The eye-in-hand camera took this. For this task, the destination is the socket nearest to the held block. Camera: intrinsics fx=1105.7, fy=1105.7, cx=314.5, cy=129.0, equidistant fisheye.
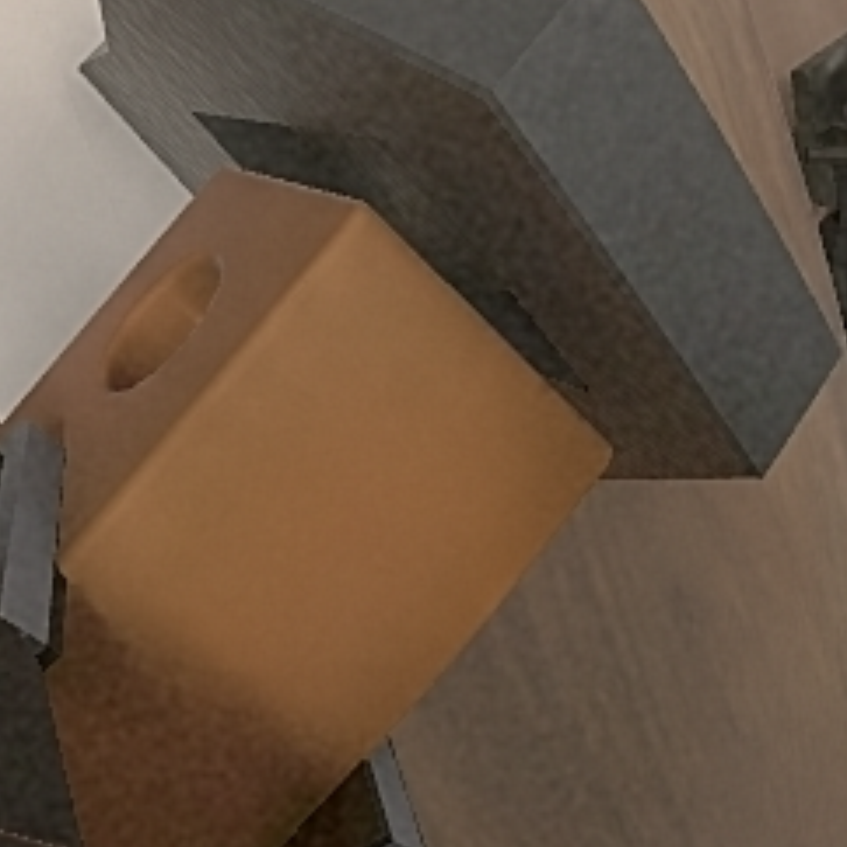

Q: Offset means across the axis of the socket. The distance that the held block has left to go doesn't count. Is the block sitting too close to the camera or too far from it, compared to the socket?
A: Too close
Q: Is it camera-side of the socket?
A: Yes.
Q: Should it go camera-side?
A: No.
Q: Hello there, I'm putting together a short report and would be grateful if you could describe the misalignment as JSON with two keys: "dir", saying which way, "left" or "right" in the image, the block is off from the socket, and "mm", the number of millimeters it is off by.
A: {"dir": "right", "mm": 6.8}
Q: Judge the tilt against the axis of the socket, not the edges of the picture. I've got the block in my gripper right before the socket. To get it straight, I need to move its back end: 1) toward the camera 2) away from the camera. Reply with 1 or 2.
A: 1
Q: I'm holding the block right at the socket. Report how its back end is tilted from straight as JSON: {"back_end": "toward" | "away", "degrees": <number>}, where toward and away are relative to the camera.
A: {"back_end": "away", "degrees": 5}
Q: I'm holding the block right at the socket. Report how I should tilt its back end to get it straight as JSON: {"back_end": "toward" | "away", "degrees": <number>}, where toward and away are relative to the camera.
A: {"back_end": "toward", "degrees": 5}
